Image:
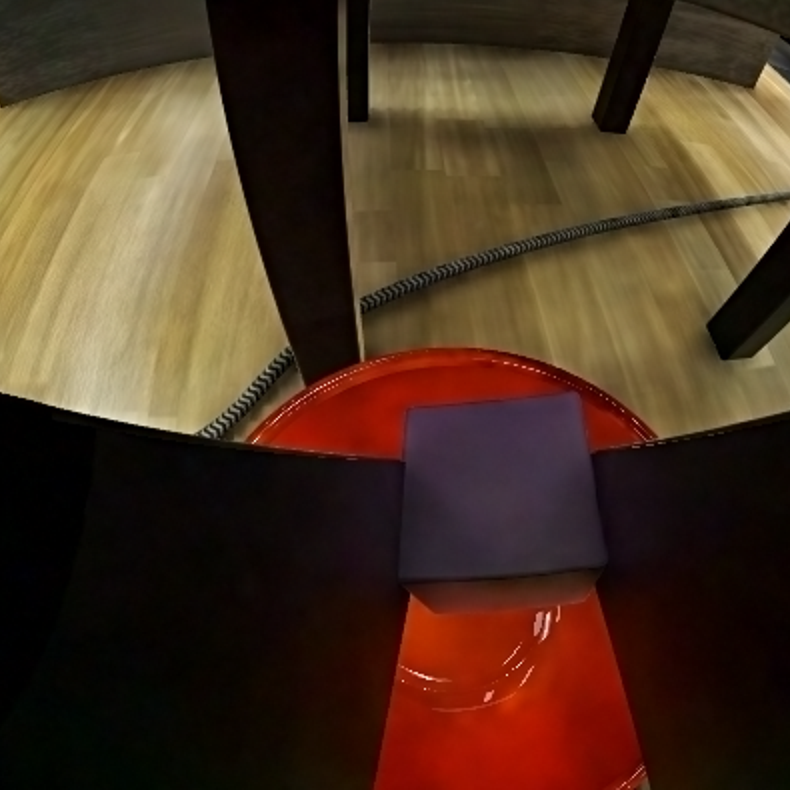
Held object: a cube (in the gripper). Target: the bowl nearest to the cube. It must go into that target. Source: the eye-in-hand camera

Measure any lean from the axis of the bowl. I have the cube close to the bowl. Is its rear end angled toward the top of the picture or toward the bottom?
Top
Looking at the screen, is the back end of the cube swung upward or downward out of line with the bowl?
upward
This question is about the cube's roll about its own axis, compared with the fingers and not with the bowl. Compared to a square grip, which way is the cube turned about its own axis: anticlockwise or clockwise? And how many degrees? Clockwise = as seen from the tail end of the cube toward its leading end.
0°
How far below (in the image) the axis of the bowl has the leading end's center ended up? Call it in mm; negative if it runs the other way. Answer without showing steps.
-10.3
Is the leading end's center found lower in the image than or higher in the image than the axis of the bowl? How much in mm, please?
Higher, 10.3 mm
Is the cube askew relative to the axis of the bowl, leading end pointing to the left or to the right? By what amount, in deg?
Right, 13°
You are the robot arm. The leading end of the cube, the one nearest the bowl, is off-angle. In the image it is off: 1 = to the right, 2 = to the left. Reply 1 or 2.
1
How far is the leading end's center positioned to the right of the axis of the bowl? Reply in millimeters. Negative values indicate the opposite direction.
4.8
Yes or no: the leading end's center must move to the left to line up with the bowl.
Yes
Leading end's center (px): (505, 539)
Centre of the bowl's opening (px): (470, 598)
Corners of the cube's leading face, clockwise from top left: (433, 477), (569, 466), (587, 604), (431, 614)
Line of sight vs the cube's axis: 18°
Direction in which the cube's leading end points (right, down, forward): [0.11, 0.71, 0.69]
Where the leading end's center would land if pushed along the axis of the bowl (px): (495, 546)
